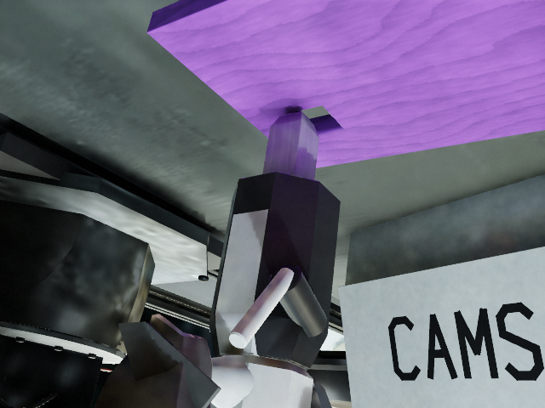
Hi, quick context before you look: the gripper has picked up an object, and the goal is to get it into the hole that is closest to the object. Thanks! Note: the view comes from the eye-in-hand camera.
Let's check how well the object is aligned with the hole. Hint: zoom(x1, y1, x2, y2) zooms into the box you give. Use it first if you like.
zoom(130, 30, 350, 250)
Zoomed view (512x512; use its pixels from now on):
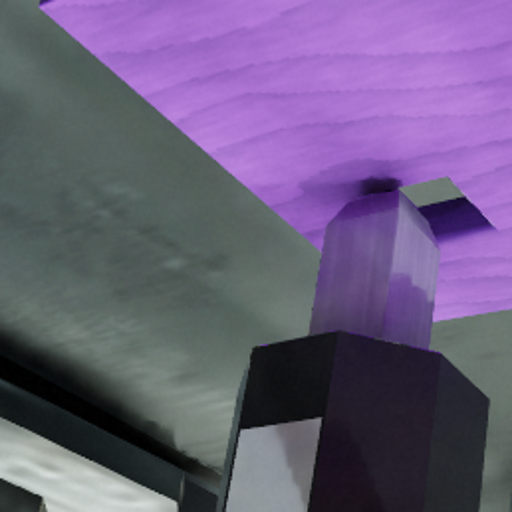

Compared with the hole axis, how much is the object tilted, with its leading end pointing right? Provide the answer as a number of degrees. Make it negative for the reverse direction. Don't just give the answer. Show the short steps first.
Leading end at (387, 210)
30 mm back along its center line: (354, 441)
If it were straight, that would be at (350, 445)
The difference has a component of 3.9 px right
At about 9.25 px/mm, that's 3.9 / 9.25 = 0.4 mm
Its tail end leans asin(0.4 / 30) = 1° that way, so its leading end points left
Final answer: -1

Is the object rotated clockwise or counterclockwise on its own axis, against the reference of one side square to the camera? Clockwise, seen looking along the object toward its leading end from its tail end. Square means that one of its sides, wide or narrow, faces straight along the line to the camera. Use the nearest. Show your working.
Across its leading end, its midline runs from (358, 218) to (417, 203)
Square to the camera, that would run from (353, 206) to (422, 215)
So it's rolled about 36° counterclockwise
Final answer: counterclockwise

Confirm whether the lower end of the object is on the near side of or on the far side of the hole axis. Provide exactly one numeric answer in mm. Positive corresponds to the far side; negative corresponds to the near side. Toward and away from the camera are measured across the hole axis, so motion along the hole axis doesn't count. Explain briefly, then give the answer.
Leading end at (387, 210), hole at (428, 215)
Gap along the axis ≈ 2.5 mm
Pushed straight in, it lands at (390, 192)
Its miss has a component of 16.8 px to the near side
Scale that way ≈ 4.49 px/mm
Offset = 16.8 / 4.49 = 3.7 mm
Final answer: -3.7

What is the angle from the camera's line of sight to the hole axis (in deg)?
58°

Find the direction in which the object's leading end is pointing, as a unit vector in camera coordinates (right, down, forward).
[0.14, -0.89, 0.43]
